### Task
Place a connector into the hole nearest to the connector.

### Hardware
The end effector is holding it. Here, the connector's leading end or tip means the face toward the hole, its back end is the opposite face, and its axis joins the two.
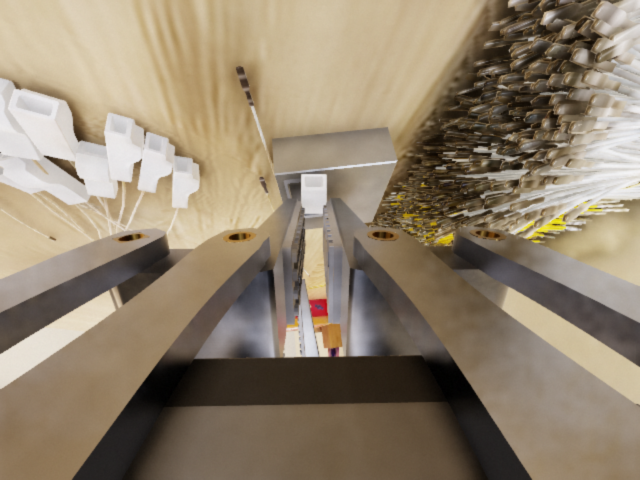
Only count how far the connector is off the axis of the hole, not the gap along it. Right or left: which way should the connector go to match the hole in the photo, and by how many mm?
Left, 4.4 mm
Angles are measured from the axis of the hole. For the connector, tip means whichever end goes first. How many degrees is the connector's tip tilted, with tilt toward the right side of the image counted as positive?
6°
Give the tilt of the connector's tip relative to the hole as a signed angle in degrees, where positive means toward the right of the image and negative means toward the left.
+6°
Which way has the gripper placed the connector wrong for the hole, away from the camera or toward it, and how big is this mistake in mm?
Toward the camera, 13.4 mm.
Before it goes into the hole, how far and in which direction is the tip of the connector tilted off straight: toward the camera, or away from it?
8° toward the camera
